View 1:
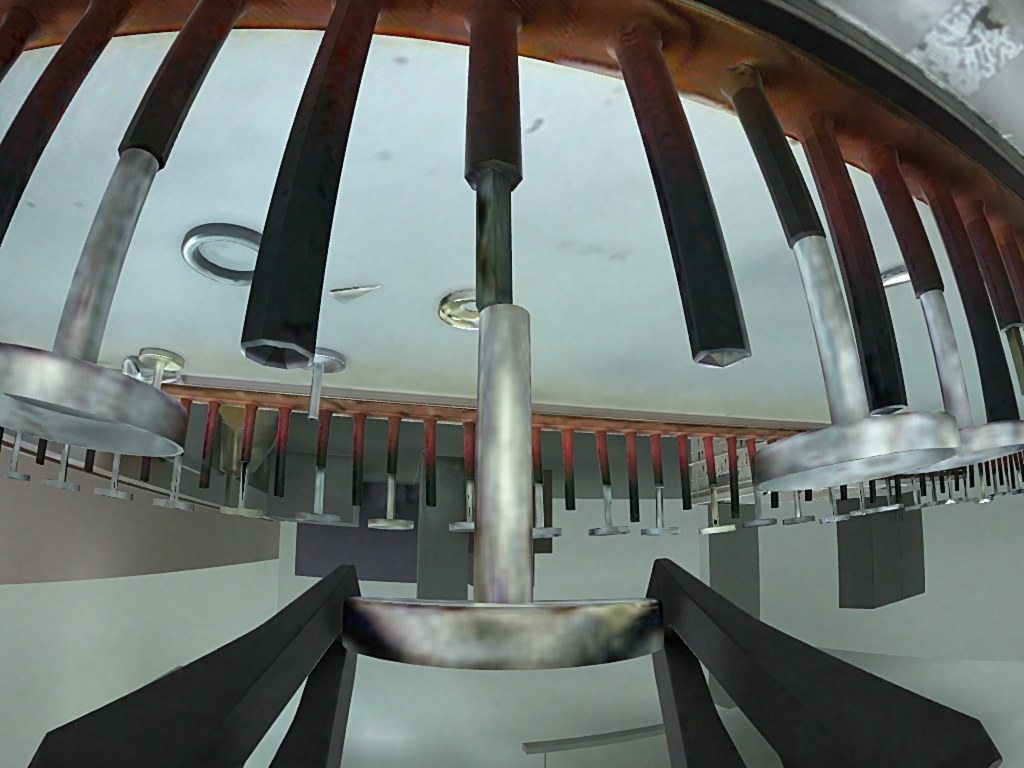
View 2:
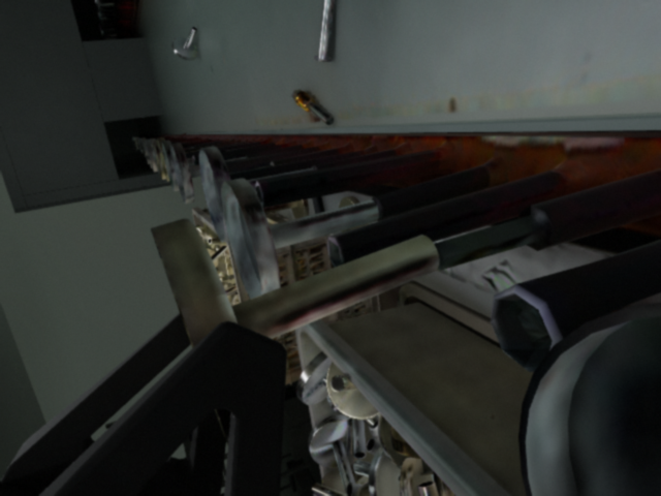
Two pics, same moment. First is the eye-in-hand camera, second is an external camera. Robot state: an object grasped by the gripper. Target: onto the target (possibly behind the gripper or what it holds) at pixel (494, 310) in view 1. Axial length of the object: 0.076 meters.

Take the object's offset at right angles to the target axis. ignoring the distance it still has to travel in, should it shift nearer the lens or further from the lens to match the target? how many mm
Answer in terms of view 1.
nearer the lens, 1.6 mm
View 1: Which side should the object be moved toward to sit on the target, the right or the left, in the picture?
left
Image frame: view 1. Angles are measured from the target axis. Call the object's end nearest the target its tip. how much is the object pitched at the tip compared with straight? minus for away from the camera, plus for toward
-5°
